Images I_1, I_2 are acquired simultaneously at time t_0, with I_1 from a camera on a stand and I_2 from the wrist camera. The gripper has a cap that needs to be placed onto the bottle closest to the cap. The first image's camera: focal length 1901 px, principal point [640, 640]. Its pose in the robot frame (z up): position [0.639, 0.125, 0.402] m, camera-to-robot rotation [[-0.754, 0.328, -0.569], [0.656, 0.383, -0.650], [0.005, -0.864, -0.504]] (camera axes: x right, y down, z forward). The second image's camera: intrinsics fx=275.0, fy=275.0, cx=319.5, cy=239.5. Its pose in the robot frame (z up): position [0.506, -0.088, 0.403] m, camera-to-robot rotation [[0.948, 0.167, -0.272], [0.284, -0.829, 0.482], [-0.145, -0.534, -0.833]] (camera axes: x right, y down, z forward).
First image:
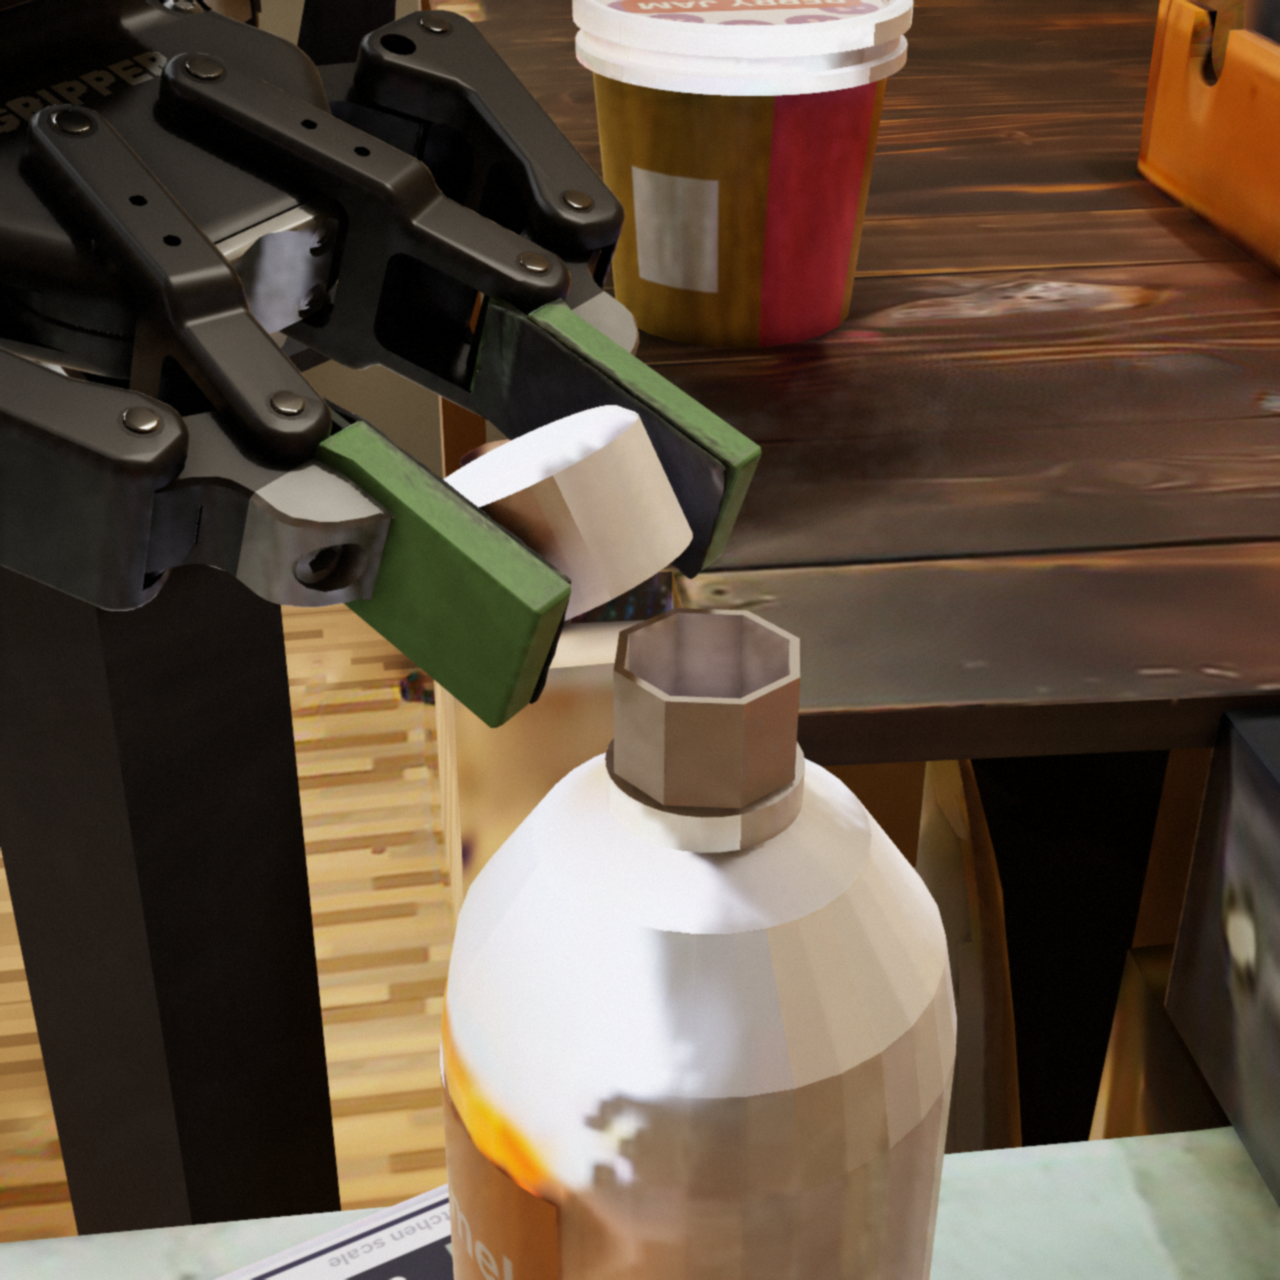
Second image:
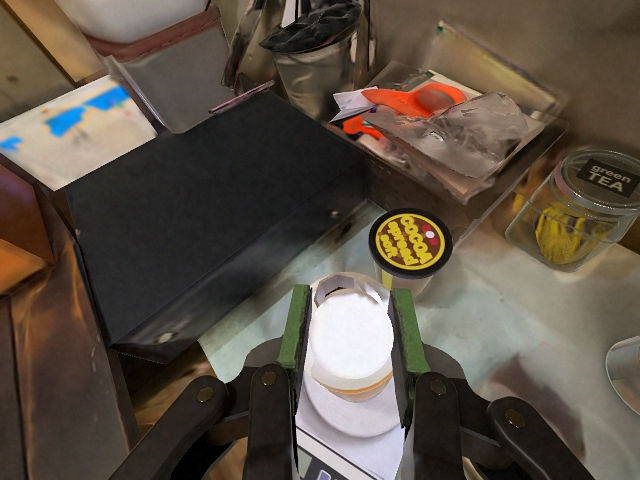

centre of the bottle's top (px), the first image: [707, 654]
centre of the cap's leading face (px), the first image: [585, 582]
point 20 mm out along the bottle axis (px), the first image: [711, 526]
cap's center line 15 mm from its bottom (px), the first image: [539, 486]
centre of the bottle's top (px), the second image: [339, 295]
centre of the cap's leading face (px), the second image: [349, 324]
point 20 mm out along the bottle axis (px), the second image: [336, 279]
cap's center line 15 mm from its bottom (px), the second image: [350, 333]
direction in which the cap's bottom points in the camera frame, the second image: [0.09, 0.08, 0.99]
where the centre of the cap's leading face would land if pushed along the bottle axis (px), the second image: [350, 329]
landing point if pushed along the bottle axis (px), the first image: [585, 634]

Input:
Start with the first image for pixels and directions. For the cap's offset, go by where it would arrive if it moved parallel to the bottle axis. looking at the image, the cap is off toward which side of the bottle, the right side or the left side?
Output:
the left side

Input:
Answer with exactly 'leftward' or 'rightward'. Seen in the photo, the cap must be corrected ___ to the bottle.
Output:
rightward

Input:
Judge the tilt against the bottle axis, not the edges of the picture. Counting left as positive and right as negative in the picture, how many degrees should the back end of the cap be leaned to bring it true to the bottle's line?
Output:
-25°

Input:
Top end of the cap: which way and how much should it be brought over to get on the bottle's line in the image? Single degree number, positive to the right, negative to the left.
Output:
25°

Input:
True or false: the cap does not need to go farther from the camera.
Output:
True

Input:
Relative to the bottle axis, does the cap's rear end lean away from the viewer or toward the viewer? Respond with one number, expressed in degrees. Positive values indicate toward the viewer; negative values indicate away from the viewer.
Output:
-14

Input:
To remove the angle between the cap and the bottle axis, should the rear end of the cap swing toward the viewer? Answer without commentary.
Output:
yes

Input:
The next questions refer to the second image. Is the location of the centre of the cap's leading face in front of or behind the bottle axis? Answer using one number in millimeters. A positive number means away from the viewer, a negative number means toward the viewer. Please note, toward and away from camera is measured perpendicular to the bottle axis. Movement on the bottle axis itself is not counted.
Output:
-17.9
